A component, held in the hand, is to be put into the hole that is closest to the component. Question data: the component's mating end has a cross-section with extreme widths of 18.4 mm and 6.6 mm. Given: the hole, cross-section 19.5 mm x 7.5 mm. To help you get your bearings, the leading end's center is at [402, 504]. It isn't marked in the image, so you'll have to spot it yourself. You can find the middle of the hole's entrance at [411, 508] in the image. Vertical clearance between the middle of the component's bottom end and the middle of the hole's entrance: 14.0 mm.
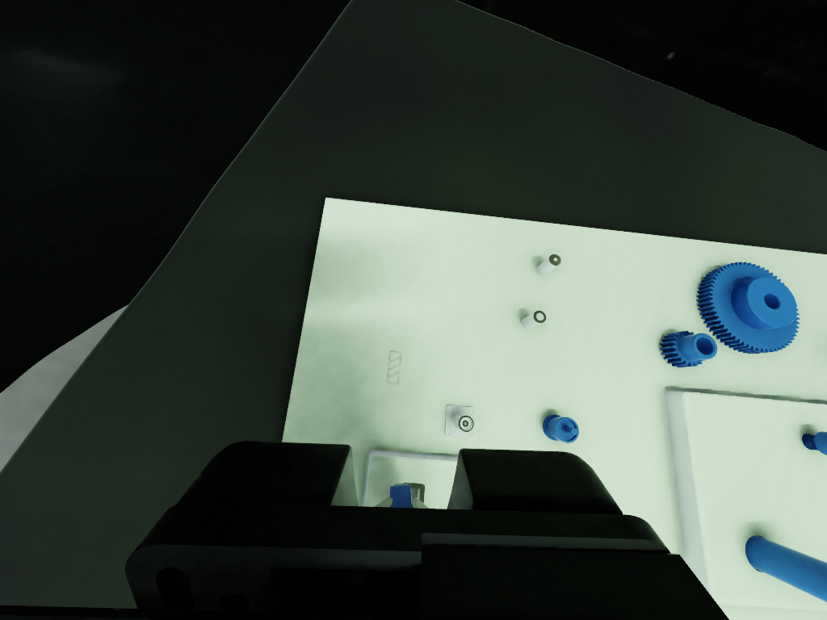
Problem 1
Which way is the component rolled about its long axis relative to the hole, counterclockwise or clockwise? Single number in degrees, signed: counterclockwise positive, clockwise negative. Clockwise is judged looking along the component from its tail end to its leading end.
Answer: 9

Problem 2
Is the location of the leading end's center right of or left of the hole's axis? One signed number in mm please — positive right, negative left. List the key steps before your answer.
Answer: Leading end at [402, 504], hole at [411, 508]
Gap along the axis ≈ 14.0 mm
Pushed straight in, it lands at [401, 495]
Its miss has a component of 8.5 px left
Scale that way ≈ 1.91 px/mm
Offset = 8.5 / 1.91 = 4.5 mm
Answer: -4.5

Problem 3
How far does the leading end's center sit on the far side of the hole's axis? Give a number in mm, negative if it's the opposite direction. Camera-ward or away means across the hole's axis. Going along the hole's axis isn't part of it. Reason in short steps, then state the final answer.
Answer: Leading end at [402, 504], hole at [411, 508]
Gap along the axis ≈ 14.0 mm
Pushed straight in, it lands at [401, 495]
Its miss has a component of 15.0 px toward the camera
Scale that way ≈ 2.11 px/mm
Offset = 15.0 / 2.11 = 7.1 mm
Answer: -7.1

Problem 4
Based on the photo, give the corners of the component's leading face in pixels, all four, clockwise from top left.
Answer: [394, 484], [407, 483], [410, 525], [396, 526]

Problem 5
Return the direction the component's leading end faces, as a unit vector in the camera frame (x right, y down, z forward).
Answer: [-0.02, 0.29, 0.96]
